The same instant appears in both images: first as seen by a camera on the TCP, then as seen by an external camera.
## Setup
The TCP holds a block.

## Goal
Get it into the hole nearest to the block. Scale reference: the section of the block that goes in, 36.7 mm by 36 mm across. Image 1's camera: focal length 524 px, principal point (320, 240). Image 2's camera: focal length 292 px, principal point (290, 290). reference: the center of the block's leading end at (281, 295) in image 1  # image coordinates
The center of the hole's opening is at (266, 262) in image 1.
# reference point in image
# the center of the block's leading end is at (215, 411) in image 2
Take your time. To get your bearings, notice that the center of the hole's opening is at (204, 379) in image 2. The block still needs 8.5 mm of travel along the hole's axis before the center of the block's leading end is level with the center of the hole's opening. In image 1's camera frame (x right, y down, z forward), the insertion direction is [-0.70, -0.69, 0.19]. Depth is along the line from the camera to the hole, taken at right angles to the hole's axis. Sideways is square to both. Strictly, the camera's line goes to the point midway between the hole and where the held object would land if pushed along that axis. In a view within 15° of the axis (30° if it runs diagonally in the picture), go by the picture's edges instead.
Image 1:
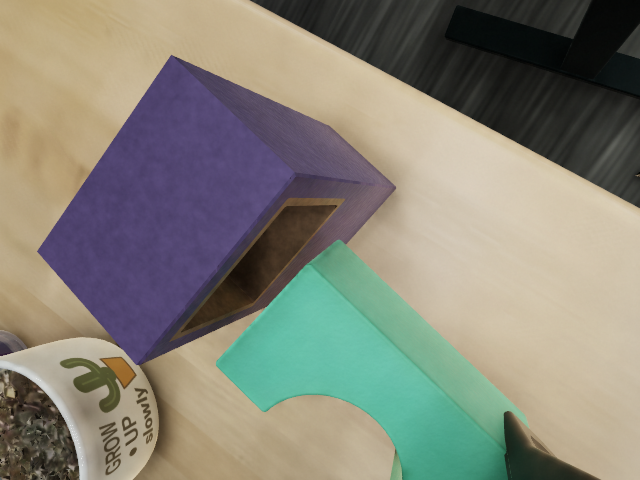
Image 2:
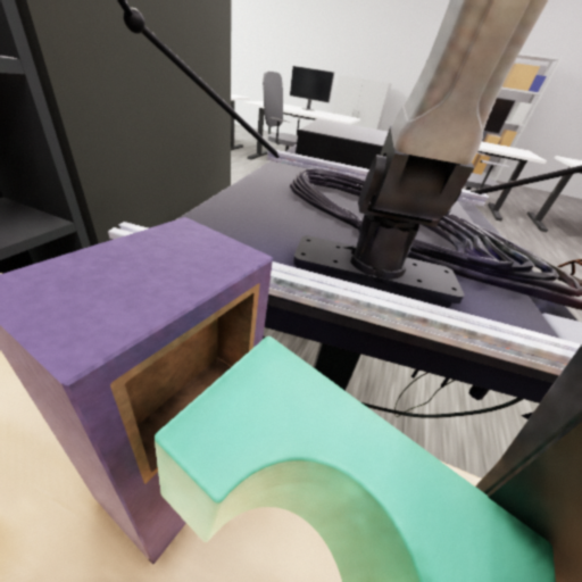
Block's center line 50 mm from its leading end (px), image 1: (415, 426)
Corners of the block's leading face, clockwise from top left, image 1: (307, 262), (339, 237), (262, 319), (212, 364)
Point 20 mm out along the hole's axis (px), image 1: (319, 315)
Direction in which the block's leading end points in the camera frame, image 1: [-0.72, -0.69, 0.06]
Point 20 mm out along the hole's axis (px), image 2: (259, 418)
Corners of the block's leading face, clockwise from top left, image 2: (151, 436), (268, 333), (248, 398), (159, 493)
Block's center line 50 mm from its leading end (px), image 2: (376, 558)
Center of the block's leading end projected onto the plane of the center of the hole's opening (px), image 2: (192, 394)
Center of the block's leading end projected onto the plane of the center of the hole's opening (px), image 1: (260, 273)
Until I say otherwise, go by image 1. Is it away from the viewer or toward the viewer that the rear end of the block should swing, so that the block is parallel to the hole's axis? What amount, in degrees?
Toward, 7.2 degrees
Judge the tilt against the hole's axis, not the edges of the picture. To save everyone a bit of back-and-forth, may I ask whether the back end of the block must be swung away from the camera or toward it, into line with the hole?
Toward
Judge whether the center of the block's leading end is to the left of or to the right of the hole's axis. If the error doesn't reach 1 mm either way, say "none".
Left
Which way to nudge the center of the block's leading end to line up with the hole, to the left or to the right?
Right
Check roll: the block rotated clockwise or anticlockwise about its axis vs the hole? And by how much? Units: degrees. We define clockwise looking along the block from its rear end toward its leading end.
Anticlockwise, 0.5 degrees
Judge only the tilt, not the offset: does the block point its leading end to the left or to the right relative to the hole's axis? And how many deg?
Left, 1.4 degrees
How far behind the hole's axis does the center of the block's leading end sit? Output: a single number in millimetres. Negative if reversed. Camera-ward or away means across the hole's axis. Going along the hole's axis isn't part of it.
4
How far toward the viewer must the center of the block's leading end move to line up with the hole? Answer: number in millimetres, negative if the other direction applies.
4
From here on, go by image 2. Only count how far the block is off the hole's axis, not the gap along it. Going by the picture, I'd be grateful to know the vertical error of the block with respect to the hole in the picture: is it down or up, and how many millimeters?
Down, 5 mm
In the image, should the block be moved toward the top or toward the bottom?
Top
